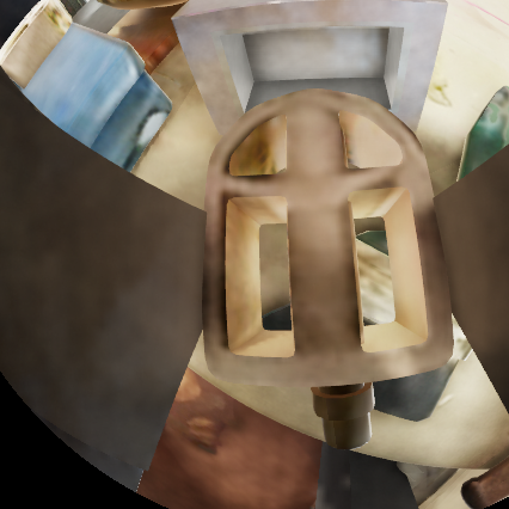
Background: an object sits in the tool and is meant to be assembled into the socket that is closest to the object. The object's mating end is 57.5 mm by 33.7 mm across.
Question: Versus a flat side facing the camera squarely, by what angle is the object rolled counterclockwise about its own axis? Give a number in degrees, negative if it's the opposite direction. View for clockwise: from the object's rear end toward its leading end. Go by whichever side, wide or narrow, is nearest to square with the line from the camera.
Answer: 1.3
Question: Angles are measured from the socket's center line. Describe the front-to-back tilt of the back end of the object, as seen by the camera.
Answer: Leaning away from the camera
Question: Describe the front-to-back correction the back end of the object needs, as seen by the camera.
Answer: Leaning toward the camera
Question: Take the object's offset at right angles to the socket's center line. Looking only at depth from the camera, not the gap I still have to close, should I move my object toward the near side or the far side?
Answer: Toward the near side.
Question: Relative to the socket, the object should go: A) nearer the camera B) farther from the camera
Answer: A
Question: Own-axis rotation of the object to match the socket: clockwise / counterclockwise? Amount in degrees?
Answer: counterclockwise, 1.1 degrees
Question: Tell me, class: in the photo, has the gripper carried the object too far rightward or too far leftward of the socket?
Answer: It has carried it too far rightward.
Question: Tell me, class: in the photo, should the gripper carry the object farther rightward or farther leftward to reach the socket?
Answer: It should carry it farther leftward.
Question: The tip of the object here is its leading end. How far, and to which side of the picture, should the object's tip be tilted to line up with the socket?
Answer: 5.1° to the right
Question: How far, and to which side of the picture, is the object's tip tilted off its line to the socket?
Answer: 5.1° to the left
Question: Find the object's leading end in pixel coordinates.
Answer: (314, 119)
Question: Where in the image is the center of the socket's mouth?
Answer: (313, 73)
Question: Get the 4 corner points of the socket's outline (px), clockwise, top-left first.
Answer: (219, 35), (404, 27), (391, 109), (244, 113)
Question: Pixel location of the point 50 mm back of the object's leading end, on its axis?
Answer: (323, 269)
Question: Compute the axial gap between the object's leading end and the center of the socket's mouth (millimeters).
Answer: 13 mm
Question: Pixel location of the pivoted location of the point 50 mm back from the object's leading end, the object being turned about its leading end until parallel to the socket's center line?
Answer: (308, 265)
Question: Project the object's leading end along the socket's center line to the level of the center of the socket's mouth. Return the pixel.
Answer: (315, 95)
